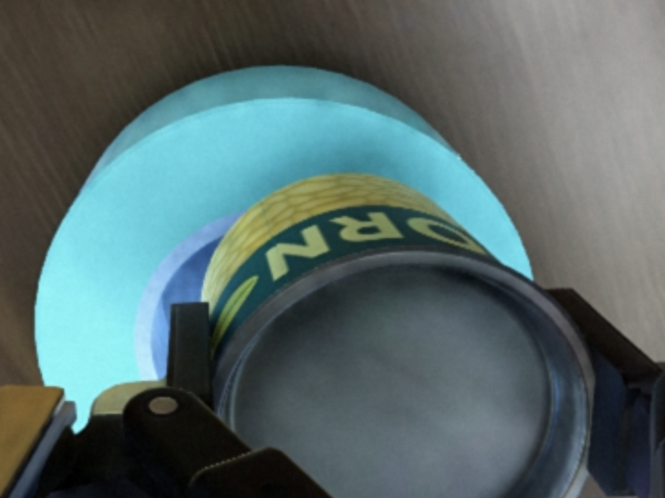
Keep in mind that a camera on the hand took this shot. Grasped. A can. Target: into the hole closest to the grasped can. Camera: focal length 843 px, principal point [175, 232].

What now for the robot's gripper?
Swing the can's back end 4° left and 2° farther from the camera, pivoting on its leading end. Move the can 15.6 mm left and 17.9 mm farther from the camera. Then slide it straight in.
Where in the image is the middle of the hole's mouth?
[280, 345]
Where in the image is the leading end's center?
[339, 307]
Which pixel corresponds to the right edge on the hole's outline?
[412, 326]
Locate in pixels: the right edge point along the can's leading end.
[478, 282]
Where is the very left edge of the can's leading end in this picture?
[202, 332]
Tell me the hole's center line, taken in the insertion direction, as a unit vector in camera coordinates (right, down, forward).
[0.07, -0.35, 0.94]
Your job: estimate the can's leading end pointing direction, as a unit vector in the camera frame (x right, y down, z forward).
[0.01, -0.30, 0.95]
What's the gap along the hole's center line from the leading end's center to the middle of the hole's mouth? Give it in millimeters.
19.7 mm
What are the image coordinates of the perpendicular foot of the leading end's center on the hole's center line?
[283, 384]
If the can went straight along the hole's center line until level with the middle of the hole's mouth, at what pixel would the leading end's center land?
[330, 273]
